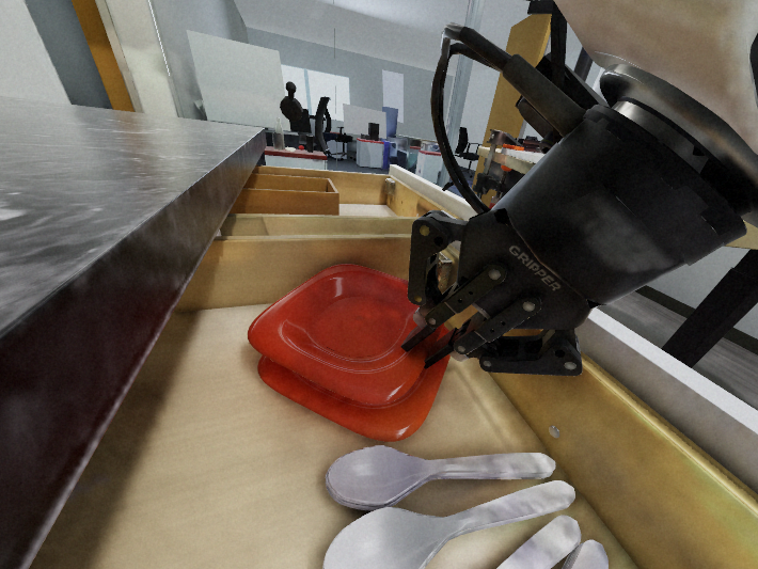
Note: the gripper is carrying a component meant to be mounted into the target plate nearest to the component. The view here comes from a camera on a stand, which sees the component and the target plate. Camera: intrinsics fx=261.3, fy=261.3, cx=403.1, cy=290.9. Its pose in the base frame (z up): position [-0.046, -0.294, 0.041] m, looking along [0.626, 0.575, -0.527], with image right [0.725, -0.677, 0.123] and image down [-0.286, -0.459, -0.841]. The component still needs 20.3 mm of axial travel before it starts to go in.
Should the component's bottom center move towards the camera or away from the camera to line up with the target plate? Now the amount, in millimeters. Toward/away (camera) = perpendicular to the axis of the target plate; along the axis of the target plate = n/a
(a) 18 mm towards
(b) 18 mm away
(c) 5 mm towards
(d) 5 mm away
c

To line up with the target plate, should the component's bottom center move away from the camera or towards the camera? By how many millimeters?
towards, 5 mm

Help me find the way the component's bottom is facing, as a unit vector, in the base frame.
[0.07, 0.03, -1.00]

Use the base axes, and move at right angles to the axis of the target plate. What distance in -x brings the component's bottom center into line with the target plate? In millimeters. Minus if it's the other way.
-4

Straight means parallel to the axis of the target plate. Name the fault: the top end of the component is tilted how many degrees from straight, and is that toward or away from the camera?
4 degrees toward the camera

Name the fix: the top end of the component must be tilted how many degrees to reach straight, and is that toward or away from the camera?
4 degrees away from the camera

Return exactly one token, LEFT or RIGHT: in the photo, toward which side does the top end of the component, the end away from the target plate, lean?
LEFT

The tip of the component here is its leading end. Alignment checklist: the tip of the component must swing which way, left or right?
left

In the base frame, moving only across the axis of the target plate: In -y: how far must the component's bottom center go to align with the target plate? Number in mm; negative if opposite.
+10

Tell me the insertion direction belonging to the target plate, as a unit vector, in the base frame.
[0.00, 0.00, -1.00]
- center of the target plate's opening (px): x=366, y=343
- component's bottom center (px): x=358, y=323
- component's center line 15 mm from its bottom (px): x=358, y=312
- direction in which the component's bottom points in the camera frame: [-0.10, 0.80, 0.59]
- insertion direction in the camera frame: [-0.12, 0.84, 0.53]
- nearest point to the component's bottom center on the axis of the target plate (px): x=367, y=327
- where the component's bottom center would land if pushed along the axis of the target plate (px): x=358, y=339
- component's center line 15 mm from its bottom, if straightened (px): x=359, y=311
